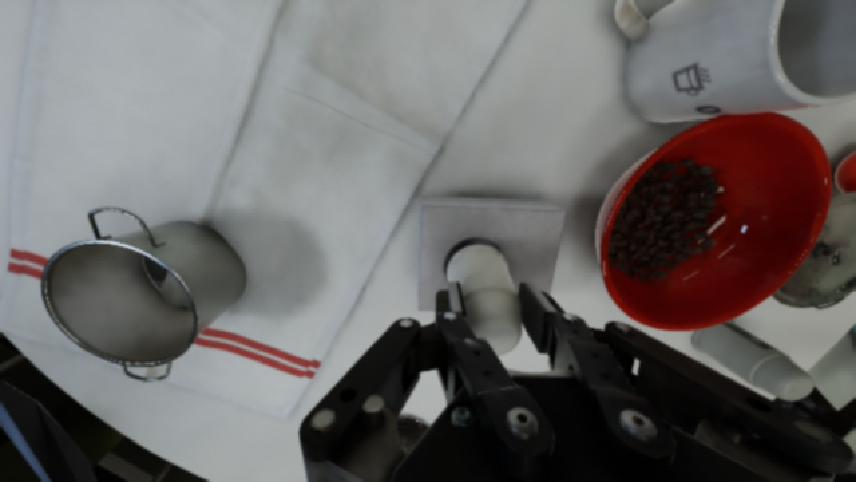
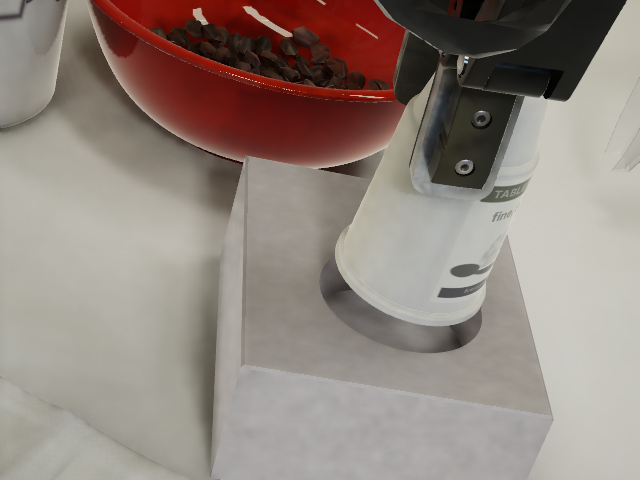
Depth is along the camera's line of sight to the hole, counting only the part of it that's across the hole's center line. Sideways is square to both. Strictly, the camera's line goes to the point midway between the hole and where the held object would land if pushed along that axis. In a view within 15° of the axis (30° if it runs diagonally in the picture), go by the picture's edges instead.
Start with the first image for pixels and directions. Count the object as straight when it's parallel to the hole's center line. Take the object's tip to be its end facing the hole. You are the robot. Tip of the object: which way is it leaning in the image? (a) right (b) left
a
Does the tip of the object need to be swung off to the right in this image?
No.
